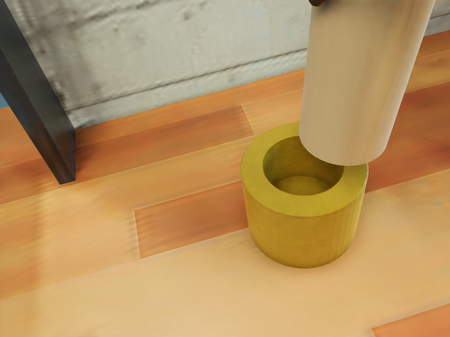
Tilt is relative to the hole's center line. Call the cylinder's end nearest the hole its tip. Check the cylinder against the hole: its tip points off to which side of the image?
Left
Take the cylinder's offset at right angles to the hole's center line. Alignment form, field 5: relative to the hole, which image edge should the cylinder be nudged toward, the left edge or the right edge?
Left edge
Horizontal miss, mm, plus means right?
13 mm
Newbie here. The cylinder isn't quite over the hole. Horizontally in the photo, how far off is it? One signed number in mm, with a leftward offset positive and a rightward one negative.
-13 mm
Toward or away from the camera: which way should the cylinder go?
Away from the camera
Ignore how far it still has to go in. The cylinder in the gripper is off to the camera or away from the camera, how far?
To the camera, 6 mm.
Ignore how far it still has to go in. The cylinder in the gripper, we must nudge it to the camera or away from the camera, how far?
Away from the camera, 6 mm.
